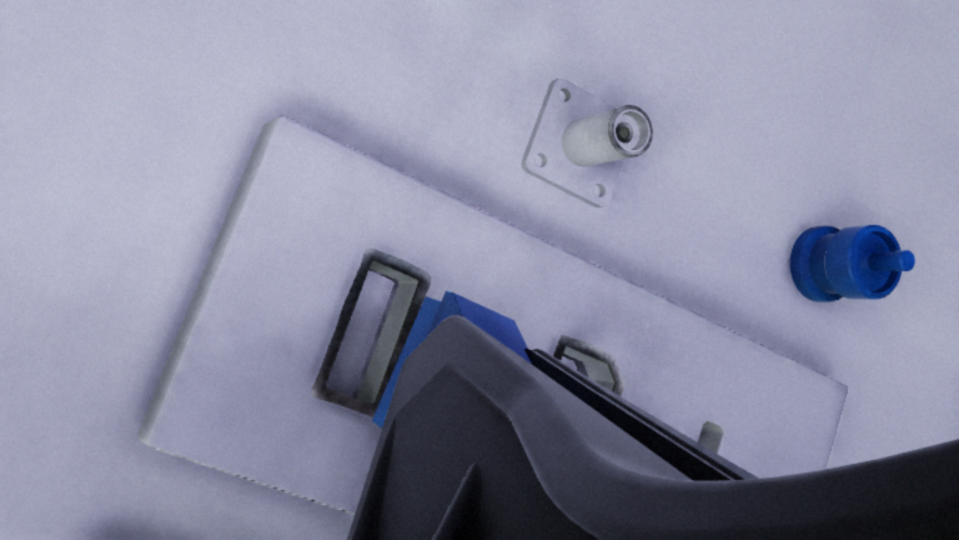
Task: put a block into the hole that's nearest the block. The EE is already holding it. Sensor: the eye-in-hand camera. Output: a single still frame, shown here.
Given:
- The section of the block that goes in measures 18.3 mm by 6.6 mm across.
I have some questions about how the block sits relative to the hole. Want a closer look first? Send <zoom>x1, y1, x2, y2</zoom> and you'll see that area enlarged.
<zoom>240, 190, 580, 530</zoom>
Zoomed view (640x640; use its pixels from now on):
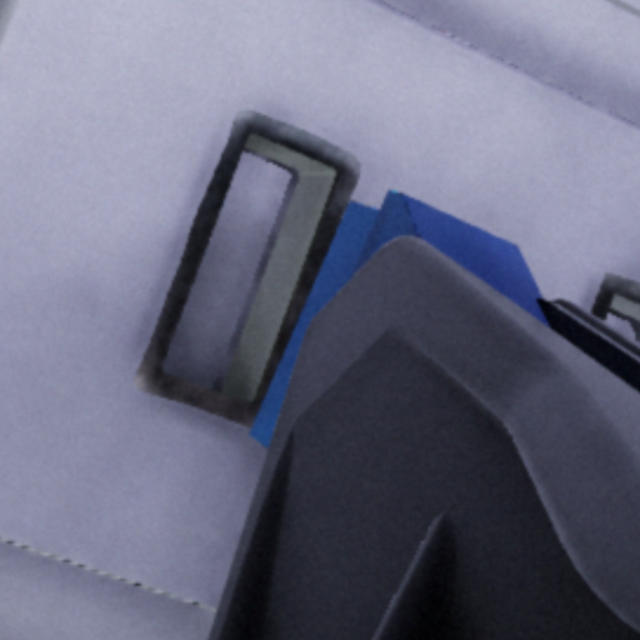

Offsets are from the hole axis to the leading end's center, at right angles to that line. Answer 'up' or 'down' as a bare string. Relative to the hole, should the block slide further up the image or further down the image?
up

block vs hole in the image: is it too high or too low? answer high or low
low

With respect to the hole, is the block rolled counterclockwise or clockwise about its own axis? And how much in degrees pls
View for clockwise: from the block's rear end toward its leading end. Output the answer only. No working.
1.0° clockwise

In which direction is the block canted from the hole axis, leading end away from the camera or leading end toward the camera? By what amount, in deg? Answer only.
3.0° away

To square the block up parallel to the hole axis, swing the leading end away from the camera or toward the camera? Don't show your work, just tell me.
toward

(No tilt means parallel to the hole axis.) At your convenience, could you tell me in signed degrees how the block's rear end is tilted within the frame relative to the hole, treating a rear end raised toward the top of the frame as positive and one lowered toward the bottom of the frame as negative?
-7.1°

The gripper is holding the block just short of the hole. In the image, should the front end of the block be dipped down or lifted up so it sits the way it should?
down

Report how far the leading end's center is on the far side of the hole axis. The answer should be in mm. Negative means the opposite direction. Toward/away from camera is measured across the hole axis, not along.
1

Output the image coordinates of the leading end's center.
(338, 333)

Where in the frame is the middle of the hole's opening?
(252, 268)

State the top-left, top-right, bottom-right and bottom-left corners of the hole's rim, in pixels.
(249, 128), (342, 169), (256, 407), (159, 371)

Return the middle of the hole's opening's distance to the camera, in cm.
16.6 cm

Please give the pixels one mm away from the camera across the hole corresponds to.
11.9

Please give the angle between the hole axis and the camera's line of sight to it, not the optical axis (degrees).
20.8

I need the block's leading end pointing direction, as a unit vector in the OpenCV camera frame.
[-0.38, -0.09, 0.92]

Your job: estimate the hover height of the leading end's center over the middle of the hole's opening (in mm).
16
